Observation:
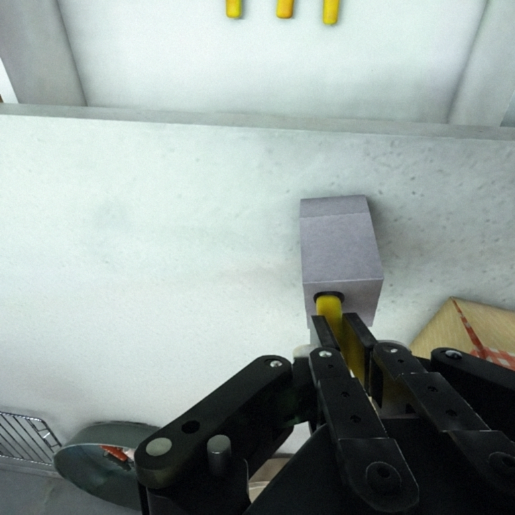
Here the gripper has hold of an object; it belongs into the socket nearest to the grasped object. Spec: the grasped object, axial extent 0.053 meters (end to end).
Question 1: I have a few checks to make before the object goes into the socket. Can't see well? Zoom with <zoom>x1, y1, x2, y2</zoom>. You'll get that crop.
<zoom>270, 250, 370, 350</zoom>
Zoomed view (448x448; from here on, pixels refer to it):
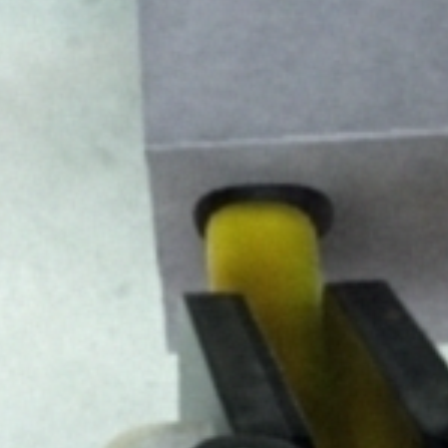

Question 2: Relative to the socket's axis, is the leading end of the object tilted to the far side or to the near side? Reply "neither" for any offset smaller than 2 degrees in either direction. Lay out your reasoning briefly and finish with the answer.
Leading end at (258, 213)
10 mm back along its center line: (266, 294)
If it were straight, that would be at (266, 289)
The difference has a component of 5.6 px to the far side
At about 3.95 px/mm, that's 5.6 / 3.95 = 1.4 mm
Its rear end leans asin(1.4 / 10) = 8° that way, so its leading end points to the near side
Final answer: near side

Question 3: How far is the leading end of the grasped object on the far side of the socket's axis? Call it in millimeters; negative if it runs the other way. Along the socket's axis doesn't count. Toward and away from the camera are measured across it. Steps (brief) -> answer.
Leading end at (258, 213), socket at (262, 218)
Gap along the axis ≈ 0.4 mm
Pushed straight in, it lands at (258, 210)
Its miss has a component of 8.6 px to the near side
Scale that way ≈ 4.15 px/mm
Offset = 8.6 / 4.15 = 2.1 mm
Final answer: -2.1
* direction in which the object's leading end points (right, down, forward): [0.01, -0.88, 0.48]
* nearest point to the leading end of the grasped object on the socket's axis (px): (262, 221)
